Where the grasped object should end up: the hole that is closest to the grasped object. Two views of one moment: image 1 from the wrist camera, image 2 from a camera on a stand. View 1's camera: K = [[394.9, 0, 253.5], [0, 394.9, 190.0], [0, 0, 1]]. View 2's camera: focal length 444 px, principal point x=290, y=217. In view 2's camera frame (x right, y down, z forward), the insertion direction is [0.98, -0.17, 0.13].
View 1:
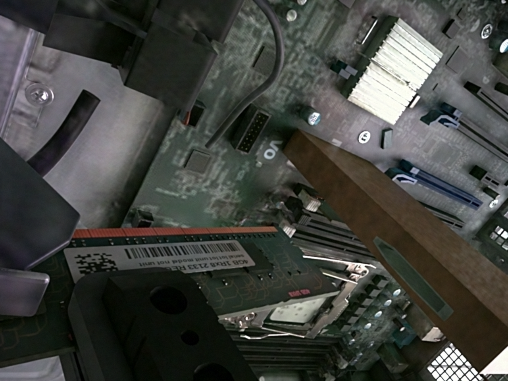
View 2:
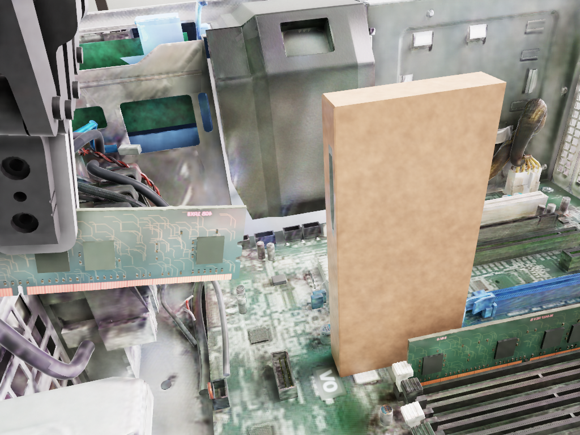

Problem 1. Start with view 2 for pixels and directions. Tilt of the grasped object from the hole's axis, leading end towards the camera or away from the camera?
away

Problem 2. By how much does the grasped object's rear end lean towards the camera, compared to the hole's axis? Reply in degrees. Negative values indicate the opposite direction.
12

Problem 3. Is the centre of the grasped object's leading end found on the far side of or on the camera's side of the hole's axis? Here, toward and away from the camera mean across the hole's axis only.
camera's side

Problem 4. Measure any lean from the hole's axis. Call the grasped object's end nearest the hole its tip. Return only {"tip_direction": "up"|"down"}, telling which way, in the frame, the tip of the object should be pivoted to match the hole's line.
{"tip_direction": "up"}
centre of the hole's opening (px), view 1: x=407, y=273
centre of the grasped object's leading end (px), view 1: x=306, y=257
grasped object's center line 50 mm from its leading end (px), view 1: x=169, y=272
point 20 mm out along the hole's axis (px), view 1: x=371, y=264
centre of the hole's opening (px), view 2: x=331, y=193
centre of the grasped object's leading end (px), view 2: x=242, y=243
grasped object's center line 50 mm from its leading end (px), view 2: x=91, y=250
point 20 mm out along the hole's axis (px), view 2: x=279, y=202
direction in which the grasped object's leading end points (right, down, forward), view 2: [0.94, -0.03, 0.33]
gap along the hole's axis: 36.3 mm
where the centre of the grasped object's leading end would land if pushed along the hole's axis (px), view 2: x=339, y=226
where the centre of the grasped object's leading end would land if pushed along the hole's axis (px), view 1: x=377, y=273

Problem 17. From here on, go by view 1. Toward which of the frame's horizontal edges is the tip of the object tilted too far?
Toward the top edge
